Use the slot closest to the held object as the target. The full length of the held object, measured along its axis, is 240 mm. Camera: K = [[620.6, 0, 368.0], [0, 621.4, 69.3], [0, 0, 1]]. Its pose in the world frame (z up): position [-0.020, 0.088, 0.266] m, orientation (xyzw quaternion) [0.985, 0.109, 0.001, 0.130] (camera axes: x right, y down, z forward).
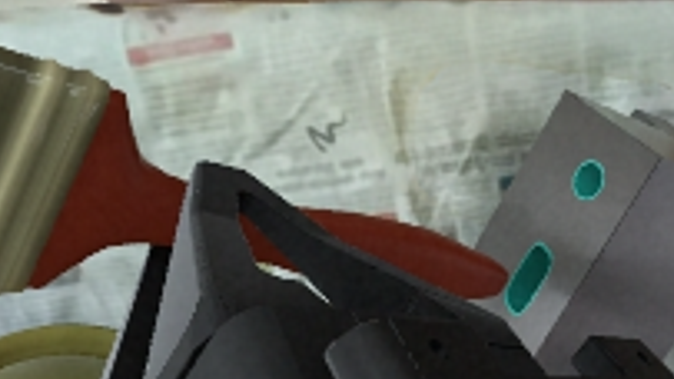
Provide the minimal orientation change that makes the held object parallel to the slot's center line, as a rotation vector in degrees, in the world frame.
[-1, -7, 2]
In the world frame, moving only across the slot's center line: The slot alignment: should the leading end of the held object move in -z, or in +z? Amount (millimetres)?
0 mm
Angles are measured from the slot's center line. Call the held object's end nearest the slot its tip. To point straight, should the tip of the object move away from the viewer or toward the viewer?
toward
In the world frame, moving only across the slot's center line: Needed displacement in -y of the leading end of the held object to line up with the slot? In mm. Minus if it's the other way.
-3
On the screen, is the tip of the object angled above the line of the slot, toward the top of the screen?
Yes
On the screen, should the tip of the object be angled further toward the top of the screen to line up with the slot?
No
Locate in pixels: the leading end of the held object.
(504, 282)
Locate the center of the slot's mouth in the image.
(527, 278)
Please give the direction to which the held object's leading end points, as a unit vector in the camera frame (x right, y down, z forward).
[0.81, 0.32, 0.50]
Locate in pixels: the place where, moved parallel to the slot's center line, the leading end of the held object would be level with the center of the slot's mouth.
(522, 287)
